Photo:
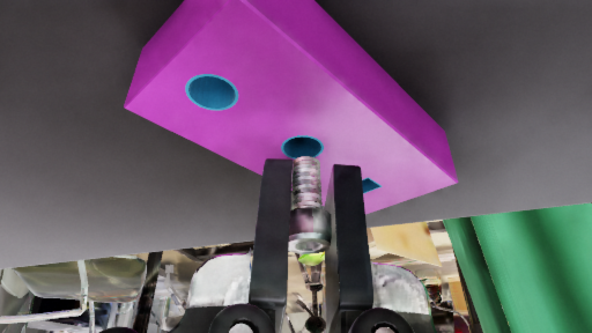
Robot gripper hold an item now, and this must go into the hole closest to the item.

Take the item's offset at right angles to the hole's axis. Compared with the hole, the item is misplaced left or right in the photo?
Right

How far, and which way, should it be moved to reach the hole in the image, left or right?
1 mm left

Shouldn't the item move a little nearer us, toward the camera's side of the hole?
No
